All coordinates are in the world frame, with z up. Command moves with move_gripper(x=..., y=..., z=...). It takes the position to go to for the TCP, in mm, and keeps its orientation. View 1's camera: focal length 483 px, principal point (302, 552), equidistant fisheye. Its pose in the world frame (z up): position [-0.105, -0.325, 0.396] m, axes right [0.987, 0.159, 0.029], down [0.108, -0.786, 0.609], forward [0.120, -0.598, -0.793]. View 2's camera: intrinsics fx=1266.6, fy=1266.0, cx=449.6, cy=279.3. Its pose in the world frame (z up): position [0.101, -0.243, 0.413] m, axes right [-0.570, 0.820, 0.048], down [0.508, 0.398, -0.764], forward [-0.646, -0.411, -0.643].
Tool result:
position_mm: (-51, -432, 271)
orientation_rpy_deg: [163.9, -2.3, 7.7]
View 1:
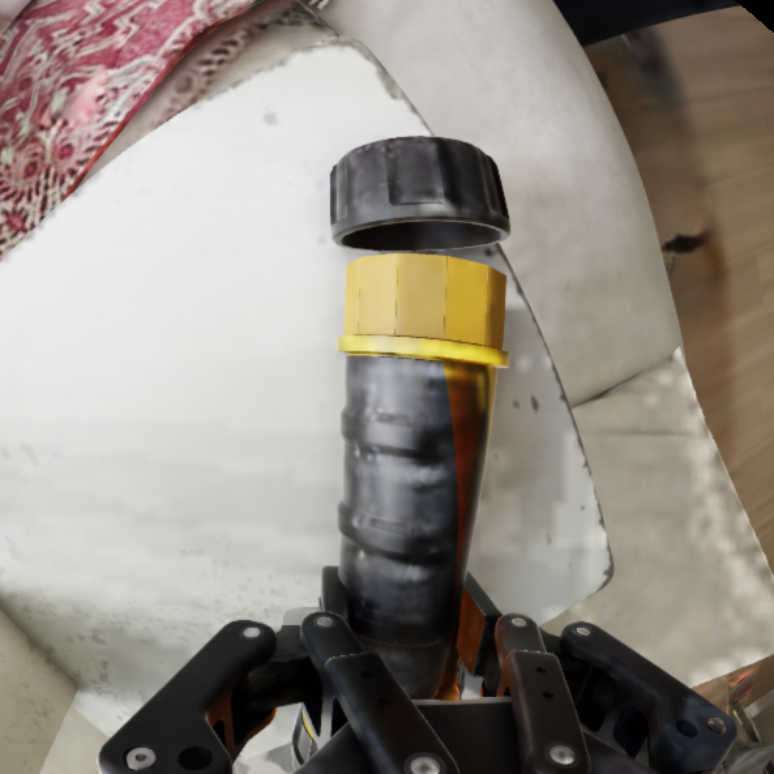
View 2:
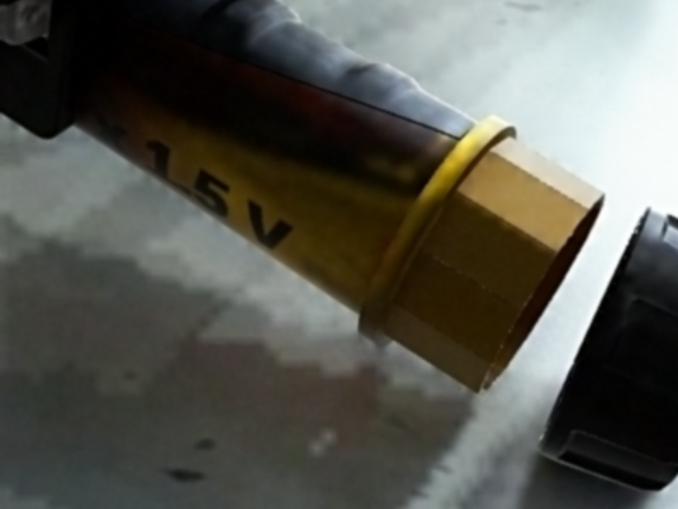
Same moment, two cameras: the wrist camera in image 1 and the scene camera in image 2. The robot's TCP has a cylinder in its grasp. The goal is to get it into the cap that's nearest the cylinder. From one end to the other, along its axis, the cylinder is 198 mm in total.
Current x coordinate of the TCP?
-51
